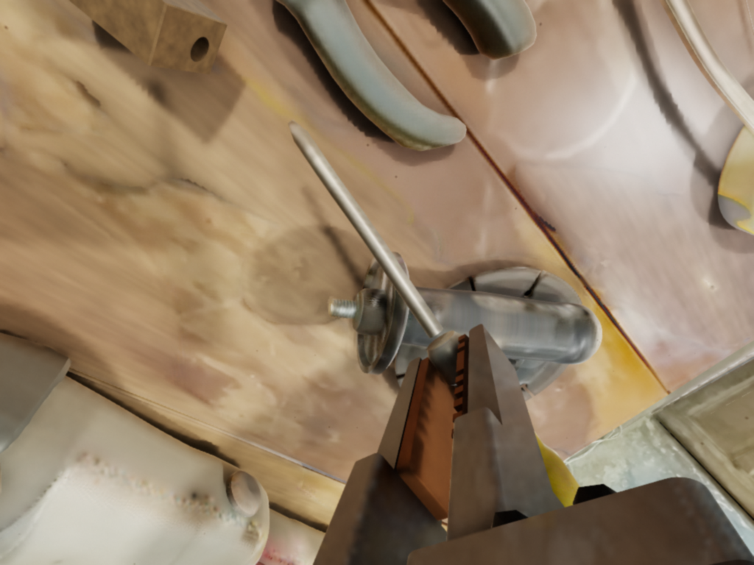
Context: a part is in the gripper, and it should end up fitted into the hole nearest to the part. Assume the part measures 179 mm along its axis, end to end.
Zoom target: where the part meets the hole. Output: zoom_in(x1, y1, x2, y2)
zoom_in(120, 0, 380, 260)
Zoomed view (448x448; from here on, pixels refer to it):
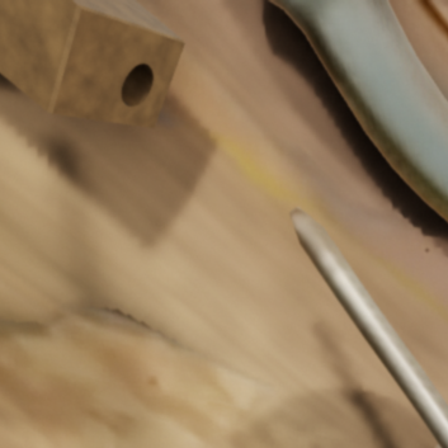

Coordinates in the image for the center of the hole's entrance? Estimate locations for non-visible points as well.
(137, 85)

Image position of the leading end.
(293, 210)

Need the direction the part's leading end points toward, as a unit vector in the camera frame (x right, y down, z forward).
[-0.56, -0.83, 0.00]

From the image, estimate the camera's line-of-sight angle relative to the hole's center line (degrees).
54°

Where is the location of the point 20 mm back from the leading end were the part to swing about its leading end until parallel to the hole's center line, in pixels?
(391, 290)

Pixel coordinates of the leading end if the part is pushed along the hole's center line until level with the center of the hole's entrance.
(131, 76)

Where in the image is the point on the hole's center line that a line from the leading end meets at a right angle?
(296, 216)

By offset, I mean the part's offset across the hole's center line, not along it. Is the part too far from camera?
No

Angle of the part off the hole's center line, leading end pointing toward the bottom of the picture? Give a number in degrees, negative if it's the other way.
-16

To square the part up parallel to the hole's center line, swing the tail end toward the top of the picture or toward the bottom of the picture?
up

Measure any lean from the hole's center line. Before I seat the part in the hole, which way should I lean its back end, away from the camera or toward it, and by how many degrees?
Away from the camera, by 4 degrees.

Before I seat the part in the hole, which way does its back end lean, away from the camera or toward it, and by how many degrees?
Toward the camera, by 4 degrees.

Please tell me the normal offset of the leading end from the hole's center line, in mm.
2.1 mm
